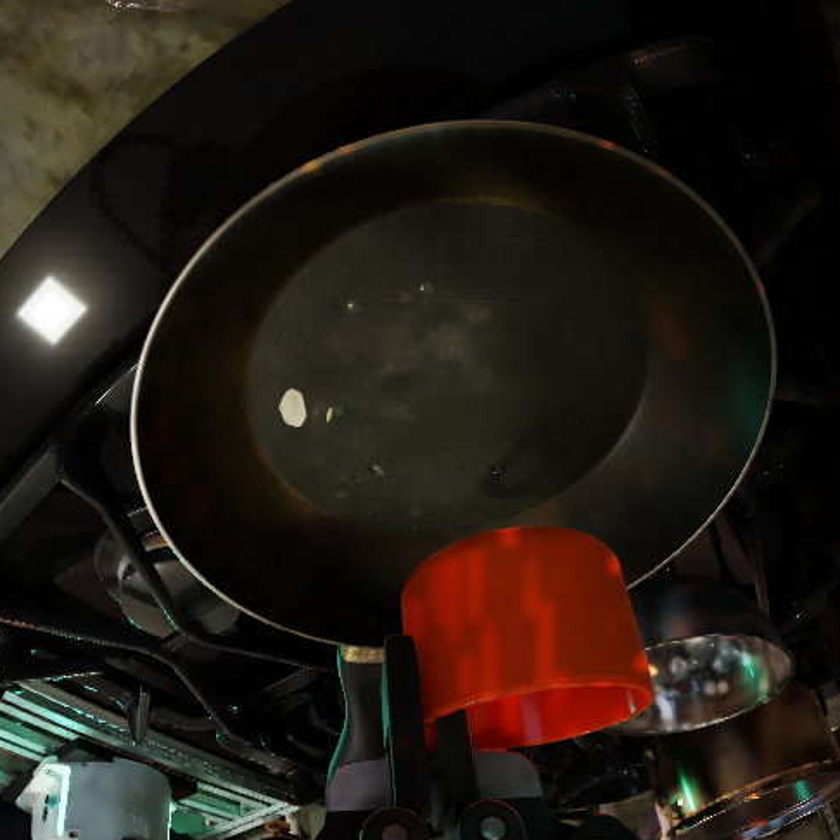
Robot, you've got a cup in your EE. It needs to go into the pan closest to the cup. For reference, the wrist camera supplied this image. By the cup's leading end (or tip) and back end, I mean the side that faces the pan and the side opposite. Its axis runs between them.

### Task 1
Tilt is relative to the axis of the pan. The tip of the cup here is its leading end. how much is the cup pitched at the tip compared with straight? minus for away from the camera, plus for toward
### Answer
+12°
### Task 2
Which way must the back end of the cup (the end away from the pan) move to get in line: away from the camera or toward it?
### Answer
Toward it
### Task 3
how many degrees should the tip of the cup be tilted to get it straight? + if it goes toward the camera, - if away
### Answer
-12°
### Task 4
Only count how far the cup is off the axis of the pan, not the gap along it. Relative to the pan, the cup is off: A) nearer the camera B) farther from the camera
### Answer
A
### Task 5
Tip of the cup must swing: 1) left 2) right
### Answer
1
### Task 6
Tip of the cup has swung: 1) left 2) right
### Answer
2
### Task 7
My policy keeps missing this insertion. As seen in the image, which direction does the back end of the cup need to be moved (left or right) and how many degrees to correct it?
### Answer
Right, 6 degrees
